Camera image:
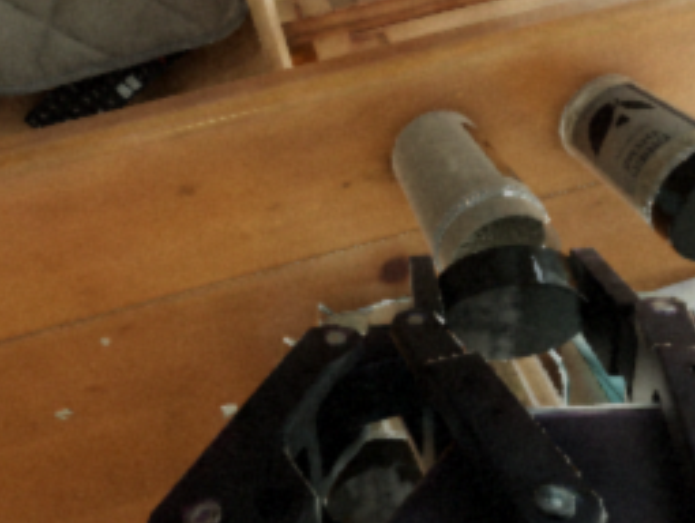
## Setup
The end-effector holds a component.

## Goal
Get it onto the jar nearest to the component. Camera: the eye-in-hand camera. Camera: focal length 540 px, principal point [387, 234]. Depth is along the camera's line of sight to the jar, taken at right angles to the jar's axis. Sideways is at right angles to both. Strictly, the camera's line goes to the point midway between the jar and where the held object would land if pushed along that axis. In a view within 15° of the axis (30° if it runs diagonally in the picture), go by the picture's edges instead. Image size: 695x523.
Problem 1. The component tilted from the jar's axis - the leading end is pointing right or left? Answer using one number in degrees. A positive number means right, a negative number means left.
17
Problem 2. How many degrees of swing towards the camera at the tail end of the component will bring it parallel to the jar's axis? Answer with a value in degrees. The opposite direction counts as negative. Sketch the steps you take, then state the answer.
Leading end at [504, 289]
10 mm back along its center line: [510, 318]
If it were straight, that would be at [517, 311]
The difference has a component of 3.9 px farther from the camera
At about 2.39 px/mm, that's 3.9 / 2.39 = 1.6 mm
Its tail end leans asin(1.6 / 10) = 9° that way, so its leading end points closer to the camera
Answer: 9
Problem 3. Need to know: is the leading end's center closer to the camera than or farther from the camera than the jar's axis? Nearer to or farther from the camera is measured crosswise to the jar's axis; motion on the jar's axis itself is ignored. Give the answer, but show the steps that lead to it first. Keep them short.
Leading end at [504, 289], jar at [505, 262]
Gap along the axis ≈ 20.7 mm
Pushed straight on, it lands at [481, 249]
Its miss has a component of 23.5 px closer to the camera
Scale that way ≈ 2.22 px/mm
Offset = 23.5 / 2.22 = 10.6 mm
Answer: closer
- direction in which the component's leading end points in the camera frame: [-0.02, -0.78, 0.63]
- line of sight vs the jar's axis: 44°
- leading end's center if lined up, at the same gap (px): [530, 302]
